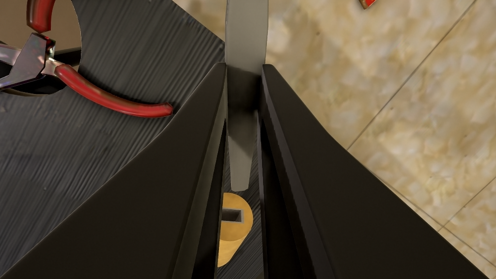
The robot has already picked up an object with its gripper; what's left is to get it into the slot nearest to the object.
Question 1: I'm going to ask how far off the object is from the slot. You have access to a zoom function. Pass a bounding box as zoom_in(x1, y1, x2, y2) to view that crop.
zoom_in(170, 110, 290, 230)
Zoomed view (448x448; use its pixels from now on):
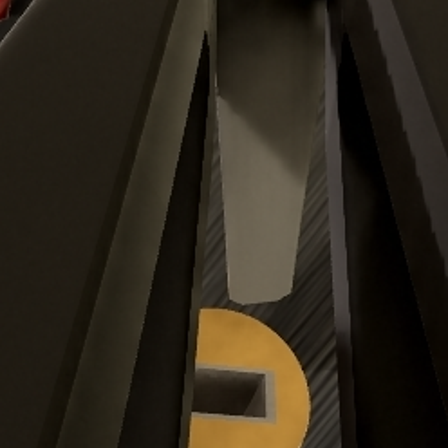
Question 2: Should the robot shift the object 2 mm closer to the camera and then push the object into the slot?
Not yet. Tilt the object's tail end 12° right and 5° farther from the camera, pivoting on its leading end. Roll it 7° clockwise, as seen from its tail end. Then make that move, and slide it straight in.
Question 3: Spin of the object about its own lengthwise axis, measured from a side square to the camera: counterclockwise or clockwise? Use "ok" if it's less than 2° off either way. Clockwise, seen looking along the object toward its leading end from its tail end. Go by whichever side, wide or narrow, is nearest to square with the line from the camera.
counterclockwise
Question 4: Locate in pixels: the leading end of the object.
(259, 296)
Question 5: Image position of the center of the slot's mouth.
(219, 391)
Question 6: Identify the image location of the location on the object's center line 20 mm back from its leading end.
(263, 196)
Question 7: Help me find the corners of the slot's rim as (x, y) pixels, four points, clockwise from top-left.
(172, 365), (265, 373), (266, 418), (169, 410)
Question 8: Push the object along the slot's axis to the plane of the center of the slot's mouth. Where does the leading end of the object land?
(220, 380)
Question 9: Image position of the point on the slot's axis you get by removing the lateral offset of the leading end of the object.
(258, 307)
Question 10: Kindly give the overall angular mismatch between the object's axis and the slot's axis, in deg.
13
